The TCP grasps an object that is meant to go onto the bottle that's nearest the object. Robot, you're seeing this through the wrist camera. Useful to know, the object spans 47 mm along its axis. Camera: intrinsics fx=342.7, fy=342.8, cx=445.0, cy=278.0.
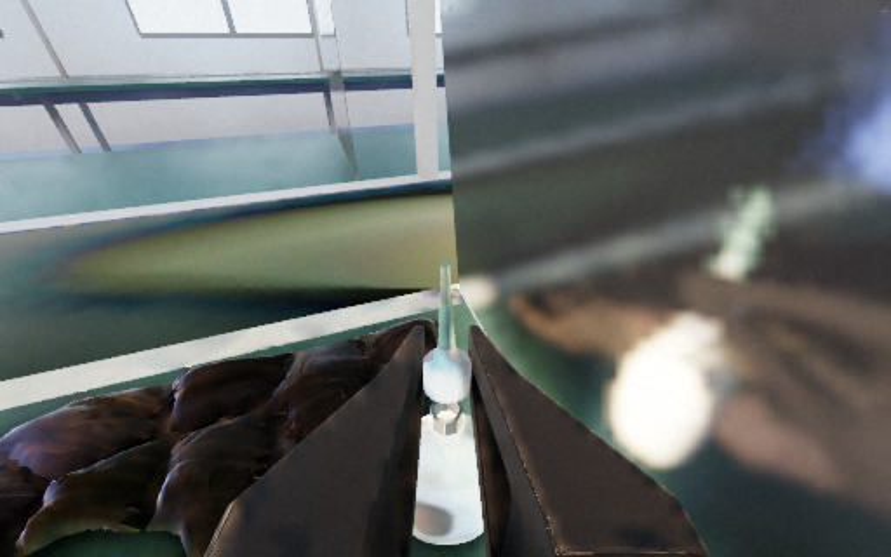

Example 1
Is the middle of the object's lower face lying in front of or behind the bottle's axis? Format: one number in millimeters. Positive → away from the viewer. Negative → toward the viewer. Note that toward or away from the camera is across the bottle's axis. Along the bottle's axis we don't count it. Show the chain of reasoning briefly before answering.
Leading end at (447, 383), bottle at (446, 408)
Gap along the axis ≈ 17.4 mm
Pushed straight on, it lands at (447, 415)
Its miss has a component of 6.4 px toward the viewer
Scale that way ≈ 2.41 px/mm
Offset = 6.4 / 2.41 = 2.7 mm
Answer: -2.7
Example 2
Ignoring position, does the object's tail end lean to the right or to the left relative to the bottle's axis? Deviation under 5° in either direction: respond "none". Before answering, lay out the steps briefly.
Leading end at (447, 383)
30 mm back along its center line: (445, 315)
If it were straight, that would be at (446, 314)
The difference has a component of 0.7 px to the left
At about 3.5 px/mm, that's 0.7 / 3.5 = 0.2 mm
Its tail end leans asin(0.2 / 30) = 0° that way
Answer: none
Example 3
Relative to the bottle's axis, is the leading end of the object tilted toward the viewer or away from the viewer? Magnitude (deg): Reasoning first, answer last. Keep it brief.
If it were straight, the object would be seen about 39° from end-on
It's seen about 39° from end-on
Its tail end leans 39 - 39 = 0°
Answer: 0°
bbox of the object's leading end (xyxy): [422, 364, 471, 404]
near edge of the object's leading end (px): (447, 404)
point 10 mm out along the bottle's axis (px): (446, 391)
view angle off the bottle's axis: 35°
